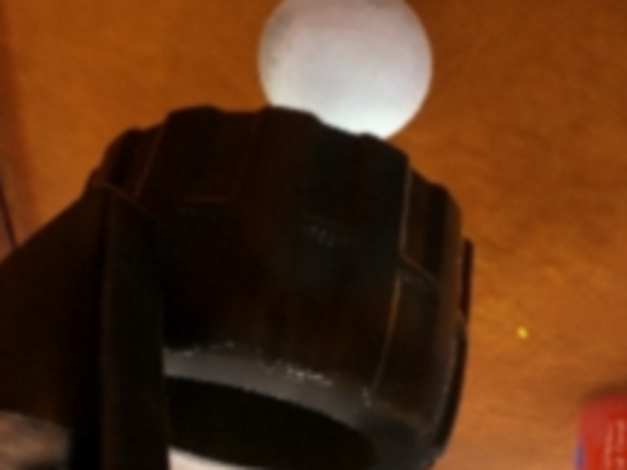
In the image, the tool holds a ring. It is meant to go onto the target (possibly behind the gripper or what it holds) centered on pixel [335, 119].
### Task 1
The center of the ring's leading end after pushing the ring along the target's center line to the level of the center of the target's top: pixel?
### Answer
[308, 96]
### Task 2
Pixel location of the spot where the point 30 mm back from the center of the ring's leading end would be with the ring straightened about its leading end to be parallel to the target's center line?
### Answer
[232, 422]
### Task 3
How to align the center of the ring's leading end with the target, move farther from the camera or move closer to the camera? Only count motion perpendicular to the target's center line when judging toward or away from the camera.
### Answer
farther
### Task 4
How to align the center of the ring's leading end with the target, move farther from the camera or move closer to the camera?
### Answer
farther
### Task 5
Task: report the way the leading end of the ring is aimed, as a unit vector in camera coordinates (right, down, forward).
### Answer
[0.24, -0.87, 0.44]
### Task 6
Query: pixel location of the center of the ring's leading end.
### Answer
[276, 242]
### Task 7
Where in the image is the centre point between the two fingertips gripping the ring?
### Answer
[231, 330]
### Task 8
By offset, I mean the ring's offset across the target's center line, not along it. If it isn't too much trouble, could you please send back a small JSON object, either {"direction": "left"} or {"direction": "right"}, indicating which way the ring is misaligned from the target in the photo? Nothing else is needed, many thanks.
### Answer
{"direction": "left"}
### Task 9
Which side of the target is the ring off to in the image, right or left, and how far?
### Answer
Left, 5.9 mm
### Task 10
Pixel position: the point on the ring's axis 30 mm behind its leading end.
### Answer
[233, 422]
